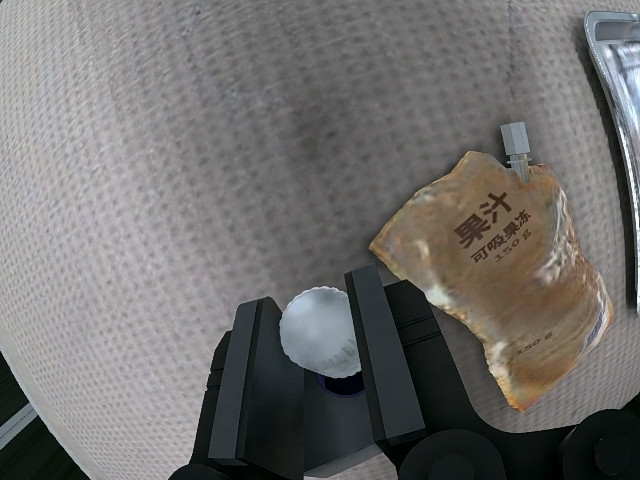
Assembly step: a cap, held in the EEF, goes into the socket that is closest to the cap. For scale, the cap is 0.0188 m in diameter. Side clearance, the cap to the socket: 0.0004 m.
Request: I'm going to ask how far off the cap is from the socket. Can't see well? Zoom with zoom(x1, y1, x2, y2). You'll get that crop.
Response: zoom(240, 230, 430, 420)
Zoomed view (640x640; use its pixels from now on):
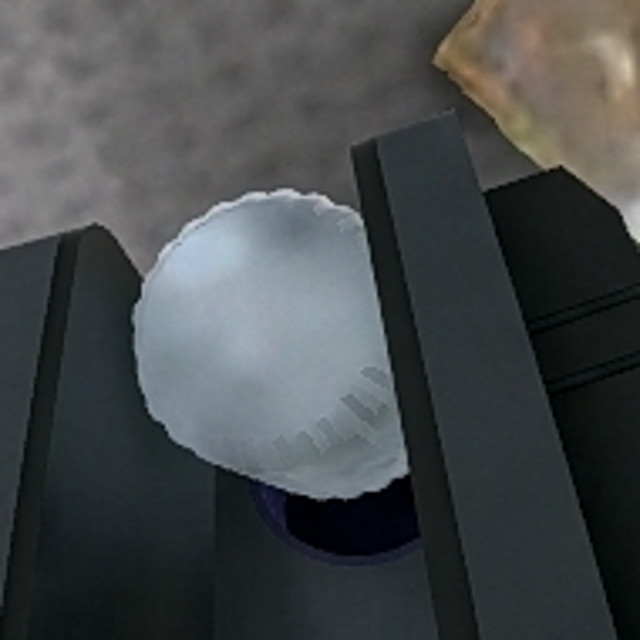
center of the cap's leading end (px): (338, 385)
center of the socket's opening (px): (361, 456)
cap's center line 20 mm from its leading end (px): (258, 320)
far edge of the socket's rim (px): (329, 371)
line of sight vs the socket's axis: 23°
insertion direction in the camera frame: [0.22, 0.71, 0.67]
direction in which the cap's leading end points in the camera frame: [0.31, 0.51, 0.80]
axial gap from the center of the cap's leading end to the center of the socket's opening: 15.3 mm
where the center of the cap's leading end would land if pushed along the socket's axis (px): (364, 455)

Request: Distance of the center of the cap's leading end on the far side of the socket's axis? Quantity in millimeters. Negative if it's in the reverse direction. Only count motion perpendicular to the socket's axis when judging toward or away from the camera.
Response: 0.0

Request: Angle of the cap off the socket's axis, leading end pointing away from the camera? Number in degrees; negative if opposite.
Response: 11

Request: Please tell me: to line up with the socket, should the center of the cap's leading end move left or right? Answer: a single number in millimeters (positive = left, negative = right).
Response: 0.3

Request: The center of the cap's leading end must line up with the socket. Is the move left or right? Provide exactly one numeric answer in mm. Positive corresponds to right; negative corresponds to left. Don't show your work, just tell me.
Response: -0.3

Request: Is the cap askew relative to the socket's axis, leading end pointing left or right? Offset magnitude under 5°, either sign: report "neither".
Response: right

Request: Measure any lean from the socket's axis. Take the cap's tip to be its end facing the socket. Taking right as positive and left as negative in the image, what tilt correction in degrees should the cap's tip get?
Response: -9°
